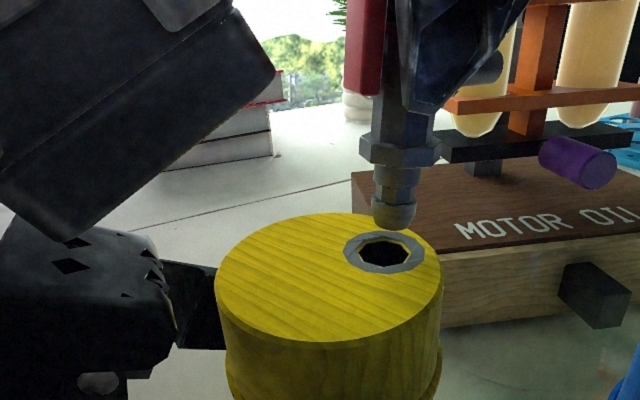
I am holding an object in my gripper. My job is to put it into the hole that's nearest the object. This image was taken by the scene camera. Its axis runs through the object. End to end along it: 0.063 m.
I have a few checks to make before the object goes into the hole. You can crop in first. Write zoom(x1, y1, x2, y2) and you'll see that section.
zoom(270, 80, 500, 310)
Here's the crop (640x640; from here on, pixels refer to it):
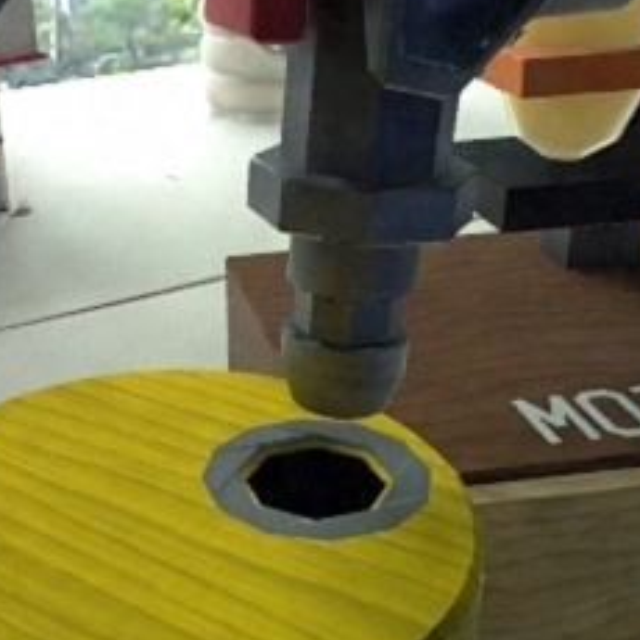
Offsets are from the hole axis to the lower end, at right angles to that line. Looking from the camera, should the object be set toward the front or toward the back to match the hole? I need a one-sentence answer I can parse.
It should be set toward the front.
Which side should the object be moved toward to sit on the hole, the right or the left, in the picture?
left
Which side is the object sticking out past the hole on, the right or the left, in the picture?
right
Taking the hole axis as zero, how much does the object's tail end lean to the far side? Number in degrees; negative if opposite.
2
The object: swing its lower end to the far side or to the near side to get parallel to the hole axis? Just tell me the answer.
Far side
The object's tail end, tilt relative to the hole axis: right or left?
Right
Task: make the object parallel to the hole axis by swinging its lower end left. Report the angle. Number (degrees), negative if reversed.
-4
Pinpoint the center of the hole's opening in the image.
[315, 474]
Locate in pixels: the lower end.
[338, 399]
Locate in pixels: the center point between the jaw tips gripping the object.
[347, 92]
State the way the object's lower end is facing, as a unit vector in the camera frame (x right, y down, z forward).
[-0.02, 0.92, 0.39]
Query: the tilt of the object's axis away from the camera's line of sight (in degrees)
64°
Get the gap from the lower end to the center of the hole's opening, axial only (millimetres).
6.9 mm
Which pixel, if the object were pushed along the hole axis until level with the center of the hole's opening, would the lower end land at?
[336, 458]
